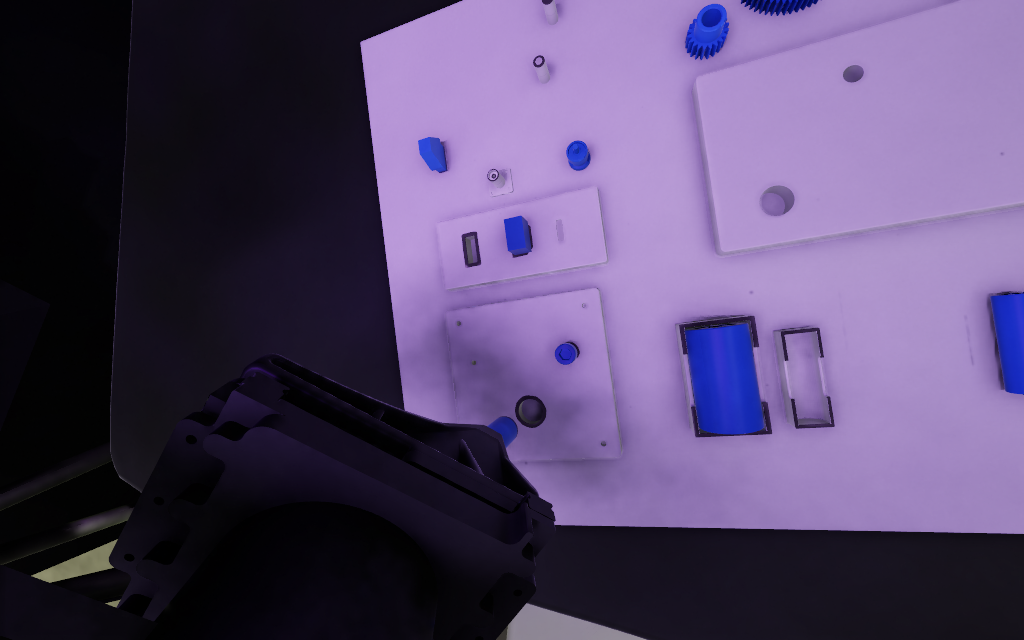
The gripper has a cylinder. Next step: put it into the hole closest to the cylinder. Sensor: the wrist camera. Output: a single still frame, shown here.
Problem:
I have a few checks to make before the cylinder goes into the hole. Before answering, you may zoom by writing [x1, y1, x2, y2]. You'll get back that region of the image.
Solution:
[480, 370, 580, 470]
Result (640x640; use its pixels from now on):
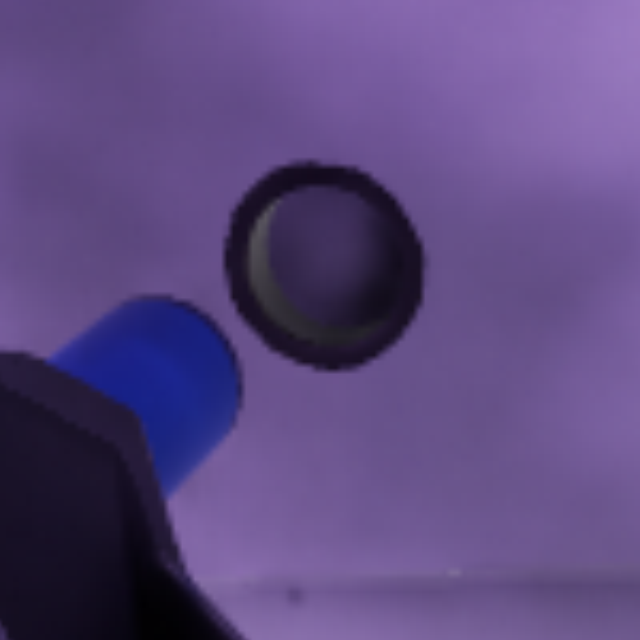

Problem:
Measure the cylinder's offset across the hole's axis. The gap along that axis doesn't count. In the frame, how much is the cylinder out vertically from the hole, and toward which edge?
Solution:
4 mm, toward the bottom edge

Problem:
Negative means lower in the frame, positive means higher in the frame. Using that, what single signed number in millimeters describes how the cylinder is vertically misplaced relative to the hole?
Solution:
-4 mm

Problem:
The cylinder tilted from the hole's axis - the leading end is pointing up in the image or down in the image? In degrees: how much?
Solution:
up, 1°

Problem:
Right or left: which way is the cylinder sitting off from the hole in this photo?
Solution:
left

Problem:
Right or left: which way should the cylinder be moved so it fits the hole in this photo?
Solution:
right
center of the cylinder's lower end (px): (162, 378)
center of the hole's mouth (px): (324, 266)
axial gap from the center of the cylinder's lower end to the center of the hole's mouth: 33 mm
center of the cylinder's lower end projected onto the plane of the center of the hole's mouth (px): (256, 294)
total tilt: 1°
